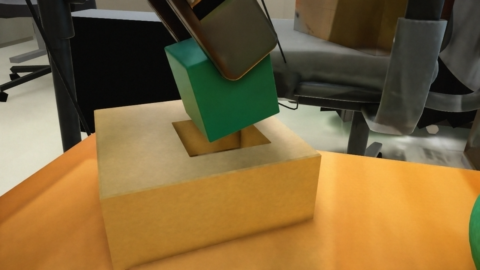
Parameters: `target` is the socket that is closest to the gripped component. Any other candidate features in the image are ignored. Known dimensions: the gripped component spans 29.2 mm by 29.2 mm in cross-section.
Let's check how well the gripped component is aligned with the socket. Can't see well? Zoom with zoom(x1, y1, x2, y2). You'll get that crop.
zoom(110, 20, 310, 220)
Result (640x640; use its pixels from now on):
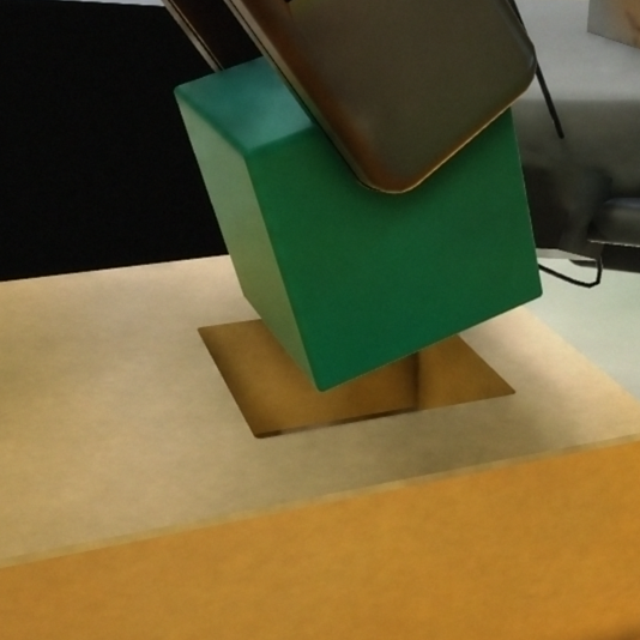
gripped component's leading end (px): (385, 297)
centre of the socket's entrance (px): (348, 358)
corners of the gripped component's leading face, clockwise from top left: (243, 297), (438, 218), (546, 297), (320, 396)
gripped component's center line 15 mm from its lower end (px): (357, 188)
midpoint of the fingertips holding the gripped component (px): (389, 127)
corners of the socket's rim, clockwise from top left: (195, 327), (418, 296), (518, 393), (255, 439)
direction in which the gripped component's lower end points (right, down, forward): [0.21, 0.82, 0.54]
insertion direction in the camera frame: [-0.01, 0.90, 0.44]
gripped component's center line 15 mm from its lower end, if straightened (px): (386, 180)
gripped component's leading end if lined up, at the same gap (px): (347, 305)

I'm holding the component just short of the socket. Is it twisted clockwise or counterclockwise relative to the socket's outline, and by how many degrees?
Counterclockwise, 3 degrees.

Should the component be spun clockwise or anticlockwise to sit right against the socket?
clockwise

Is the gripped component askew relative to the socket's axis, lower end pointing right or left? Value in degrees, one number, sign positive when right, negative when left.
13

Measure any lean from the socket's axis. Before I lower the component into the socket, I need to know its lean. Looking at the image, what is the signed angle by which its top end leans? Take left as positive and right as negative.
13°

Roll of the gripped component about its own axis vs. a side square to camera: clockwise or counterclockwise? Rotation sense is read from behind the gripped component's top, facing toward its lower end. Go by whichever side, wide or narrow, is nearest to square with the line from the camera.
counterclockwise

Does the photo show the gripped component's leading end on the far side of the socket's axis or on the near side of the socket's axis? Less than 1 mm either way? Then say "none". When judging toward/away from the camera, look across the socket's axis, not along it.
far side

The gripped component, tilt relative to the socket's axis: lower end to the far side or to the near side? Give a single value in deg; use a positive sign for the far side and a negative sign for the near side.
7

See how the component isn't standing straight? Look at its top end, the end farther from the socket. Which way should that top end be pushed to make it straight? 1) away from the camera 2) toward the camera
1

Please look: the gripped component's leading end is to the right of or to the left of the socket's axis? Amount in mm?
right, 4.8 mm

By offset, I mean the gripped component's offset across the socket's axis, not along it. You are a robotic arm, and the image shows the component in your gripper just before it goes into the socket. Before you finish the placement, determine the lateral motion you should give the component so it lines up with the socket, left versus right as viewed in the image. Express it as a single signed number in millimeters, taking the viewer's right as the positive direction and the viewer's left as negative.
-4.8 mm
